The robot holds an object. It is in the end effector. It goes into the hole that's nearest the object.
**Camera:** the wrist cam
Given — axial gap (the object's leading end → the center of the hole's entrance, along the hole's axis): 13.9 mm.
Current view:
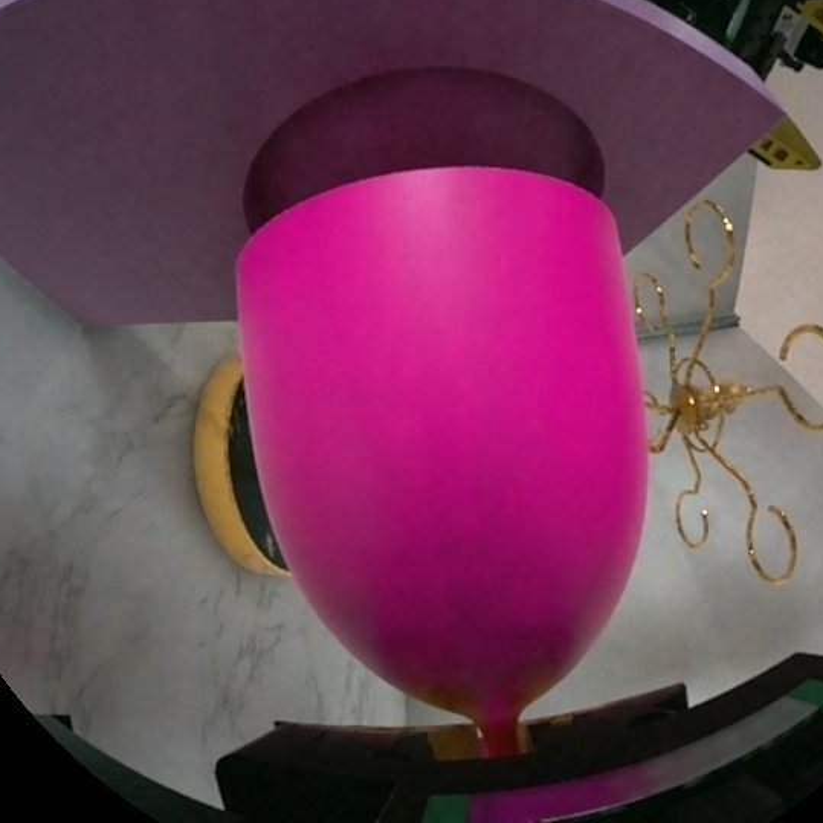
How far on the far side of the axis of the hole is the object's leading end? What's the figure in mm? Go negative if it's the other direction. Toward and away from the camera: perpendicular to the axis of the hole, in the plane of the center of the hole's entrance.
0.5
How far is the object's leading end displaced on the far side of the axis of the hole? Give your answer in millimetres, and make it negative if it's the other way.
0.5
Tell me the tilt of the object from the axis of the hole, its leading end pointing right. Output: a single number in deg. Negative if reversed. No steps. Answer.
-1.0
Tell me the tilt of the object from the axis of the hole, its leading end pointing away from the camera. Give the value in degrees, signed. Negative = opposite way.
-8.9
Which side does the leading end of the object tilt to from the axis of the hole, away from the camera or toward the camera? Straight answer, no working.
Toward
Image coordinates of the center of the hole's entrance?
(427, 221)
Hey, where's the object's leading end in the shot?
(428, 273)
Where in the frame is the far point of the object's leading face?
(433, 314)
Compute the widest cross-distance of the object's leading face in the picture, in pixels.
382 px
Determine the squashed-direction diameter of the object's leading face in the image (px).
147 px
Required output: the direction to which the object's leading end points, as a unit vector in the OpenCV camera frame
[-0.14, -0.98, 0.17]
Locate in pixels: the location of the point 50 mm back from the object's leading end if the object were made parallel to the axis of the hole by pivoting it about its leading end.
(457, 505)
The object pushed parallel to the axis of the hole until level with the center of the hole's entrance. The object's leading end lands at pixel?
(423, 222)
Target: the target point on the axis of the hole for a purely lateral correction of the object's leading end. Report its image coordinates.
(432, 271)
